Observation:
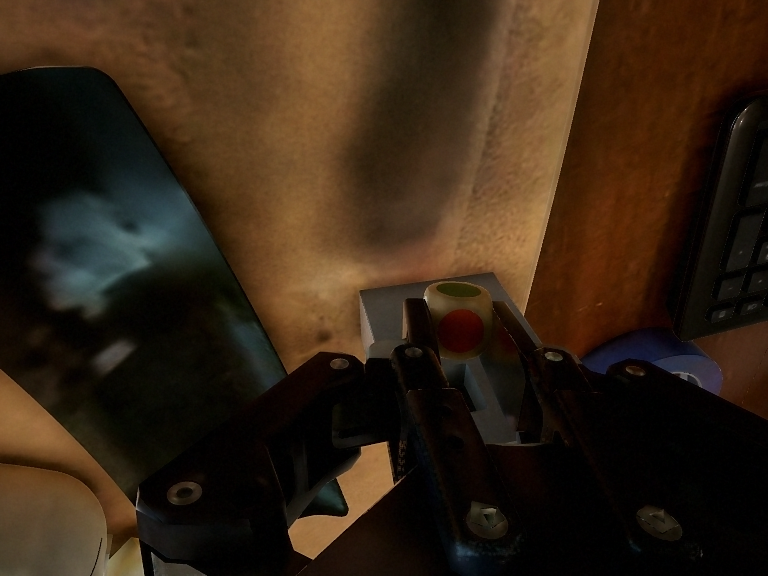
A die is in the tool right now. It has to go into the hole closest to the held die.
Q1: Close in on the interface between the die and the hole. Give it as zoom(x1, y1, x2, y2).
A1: zoom(300, 220, 570, 490)
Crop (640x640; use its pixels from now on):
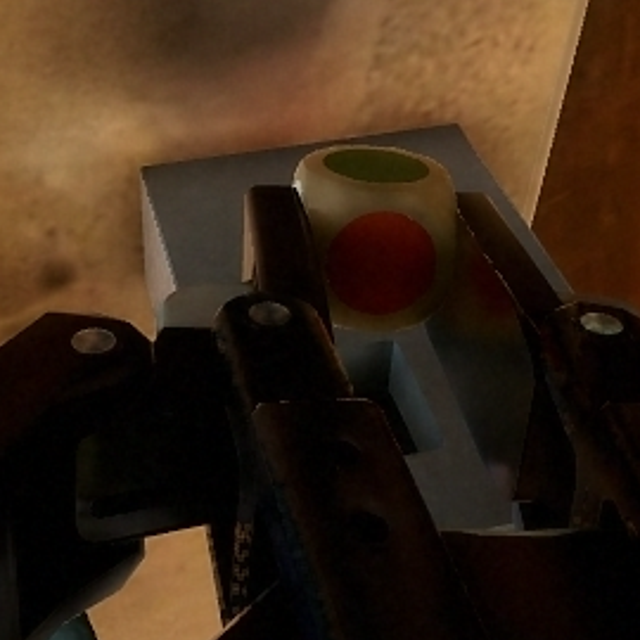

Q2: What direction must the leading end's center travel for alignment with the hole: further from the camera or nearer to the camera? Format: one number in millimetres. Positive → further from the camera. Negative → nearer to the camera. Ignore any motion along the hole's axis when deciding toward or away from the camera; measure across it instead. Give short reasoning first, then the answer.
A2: Leading end at (361, 302), hole at (351, 402)
Gap along the axis ≈ 27.0 mm
Pushed straight in, it lands at (349, 427)
Its miss has a component of 24.4 px nearer to the camera
Scale that way ≈ 4.74 px/mm
Offset = 24.4 / 4.74 = 5.1 mm
So: 5.1

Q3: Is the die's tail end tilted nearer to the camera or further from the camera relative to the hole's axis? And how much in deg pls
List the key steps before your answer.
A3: If it were straight, the die would be seen about 47° from end-on
It's seen about 66° from end-on
Its tail end leans 66 - 47 = 19° further from the camera, so its leading end points nearer to the camera
So: 19° further

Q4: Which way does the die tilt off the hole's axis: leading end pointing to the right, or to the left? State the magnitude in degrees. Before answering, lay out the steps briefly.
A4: Leading end at (361, 302)
20 mm back along its center line: (374, 171)
If it were straight, that would be at (372, 194)
The difference has a component of 0.5 px to the right
At about 7.34 px/mm, that's 0.5 / 7.34 = 0.1 mm
Its tail end leans asin(0.1 / 20) = 0° that way
So: 0°

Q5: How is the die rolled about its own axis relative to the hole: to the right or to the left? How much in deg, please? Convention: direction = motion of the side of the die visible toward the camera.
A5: 11° left

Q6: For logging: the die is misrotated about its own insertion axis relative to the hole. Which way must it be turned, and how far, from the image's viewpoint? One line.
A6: counterclockwise 11 degrees

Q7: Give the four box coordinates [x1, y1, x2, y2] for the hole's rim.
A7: [260, 338, 449, 474]

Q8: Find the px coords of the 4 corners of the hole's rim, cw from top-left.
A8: (260, 361), (395, 338), (449, 447), (300, 474)

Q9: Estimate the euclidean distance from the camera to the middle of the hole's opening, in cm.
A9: 20.0 cm

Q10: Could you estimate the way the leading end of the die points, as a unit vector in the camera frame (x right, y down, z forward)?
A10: [-0.05, 0.95, 0.31]

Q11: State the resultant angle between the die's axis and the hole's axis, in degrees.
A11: 19
